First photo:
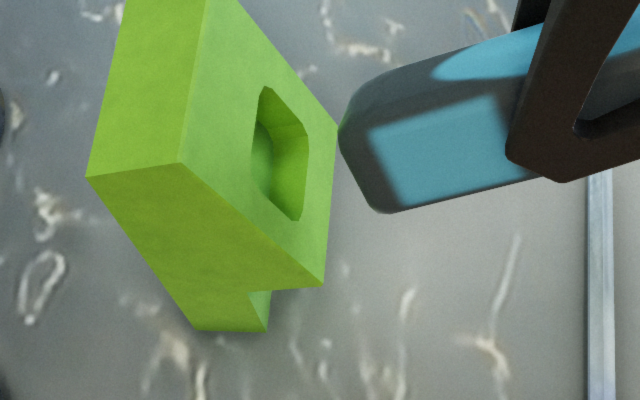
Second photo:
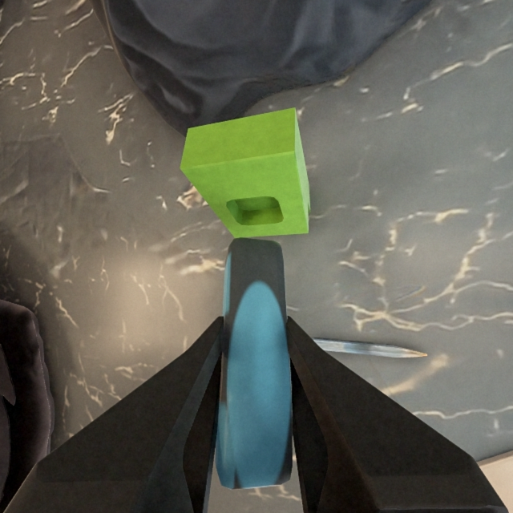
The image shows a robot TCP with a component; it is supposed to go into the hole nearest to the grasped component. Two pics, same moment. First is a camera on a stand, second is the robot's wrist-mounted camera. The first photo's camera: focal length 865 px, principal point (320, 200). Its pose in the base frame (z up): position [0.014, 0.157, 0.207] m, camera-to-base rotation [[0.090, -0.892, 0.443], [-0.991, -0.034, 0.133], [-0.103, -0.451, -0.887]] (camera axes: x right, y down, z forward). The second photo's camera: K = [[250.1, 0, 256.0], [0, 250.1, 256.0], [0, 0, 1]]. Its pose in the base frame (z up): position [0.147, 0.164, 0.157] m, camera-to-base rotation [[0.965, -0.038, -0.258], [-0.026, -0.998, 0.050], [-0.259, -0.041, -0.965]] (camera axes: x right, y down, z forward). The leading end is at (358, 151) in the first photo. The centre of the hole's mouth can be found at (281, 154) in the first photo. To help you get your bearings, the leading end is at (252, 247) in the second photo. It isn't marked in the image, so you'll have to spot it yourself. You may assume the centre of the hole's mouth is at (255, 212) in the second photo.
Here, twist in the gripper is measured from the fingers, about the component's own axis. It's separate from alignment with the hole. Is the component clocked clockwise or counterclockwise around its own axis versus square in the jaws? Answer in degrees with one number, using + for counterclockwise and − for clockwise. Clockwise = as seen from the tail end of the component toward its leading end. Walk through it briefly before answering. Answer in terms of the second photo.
Across its leading end, its midline runs from (230, 245) to (274, 249)
Square in the fingers, that would run from (230, 247) to (275, 247)
So it's rolled about 11° clockwise
So: -11
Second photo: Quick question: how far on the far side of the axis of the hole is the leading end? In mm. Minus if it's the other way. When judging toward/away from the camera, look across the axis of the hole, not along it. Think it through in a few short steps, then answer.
The second photo: leading end at (252, 247), hole at (255, 212)
The first photo: leading end at (358, 151), hole at (281, 154)
Let g be the gap along the axis, d the offset away from the second photo's camera, and s the offset to the right in the second photo
s ≈ -0.2 mm
In the second photo it looks 17.4 mm out along the axis: 0.86 g + 0.52 d = 17.4
In the first photo it looks 2.0 mm across the axis (down is positive): 0.76 d - 0.65 s = 2.0
Solving: g = 18.7 mm, d = 2.5 mm
So: +2.5
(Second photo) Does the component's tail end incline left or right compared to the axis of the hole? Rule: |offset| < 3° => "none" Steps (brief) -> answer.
Leading end at (252, 247)
50 mm back along its center line: (253, 352)
If it were straight, that would be at (245, 352)
The difference has a component of 7.4 px right
At about 2.35 px/mm, that's 7.4 / 2.35 = 3.1 mm
Its tail end leans asin(3.1 / 50) = 4° that way, so its leading end points left
So: Right
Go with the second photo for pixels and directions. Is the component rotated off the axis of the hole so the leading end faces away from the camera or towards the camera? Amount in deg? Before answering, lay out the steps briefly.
If it were straight, the component would be seen about 67° from end-on
It's seen about 61° from end-on
Its tail end leans 67 - 61 = 6° towards the camera, so its leading end points away from the camera
So: 6° away
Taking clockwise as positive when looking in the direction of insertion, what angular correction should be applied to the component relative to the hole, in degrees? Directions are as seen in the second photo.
-27°
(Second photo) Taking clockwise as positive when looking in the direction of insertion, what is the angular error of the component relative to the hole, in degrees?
27°
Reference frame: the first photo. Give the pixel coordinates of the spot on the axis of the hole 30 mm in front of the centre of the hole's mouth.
(401, 136)
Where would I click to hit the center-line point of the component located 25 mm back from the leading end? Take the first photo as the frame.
(461, 122)
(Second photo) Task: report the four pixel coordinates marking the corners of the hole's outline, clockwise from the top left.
(222, 200), (276, 194), (285, 222), (239, 226)
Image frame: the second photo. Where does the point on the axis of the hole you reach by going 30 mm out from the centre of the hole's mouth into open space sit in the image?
(252, 266)
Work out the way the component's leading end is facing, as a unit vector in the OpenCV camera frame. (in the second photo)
[-0.01, -0.89, 0.45]
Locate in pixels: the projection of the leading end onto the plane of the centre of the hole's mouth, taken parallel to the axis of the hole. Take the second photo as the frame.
(255, 214)
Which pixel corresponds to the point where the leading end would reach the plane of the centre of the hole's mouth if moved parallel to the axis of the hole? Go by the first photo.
(285, 162)
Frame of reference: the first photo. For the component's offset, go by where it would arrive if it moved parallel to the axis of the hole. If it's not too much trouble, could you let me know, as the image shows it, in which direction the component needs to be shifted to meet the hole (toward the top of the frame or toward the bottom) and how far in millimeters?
Toward the top of the frame, 2.0 mm
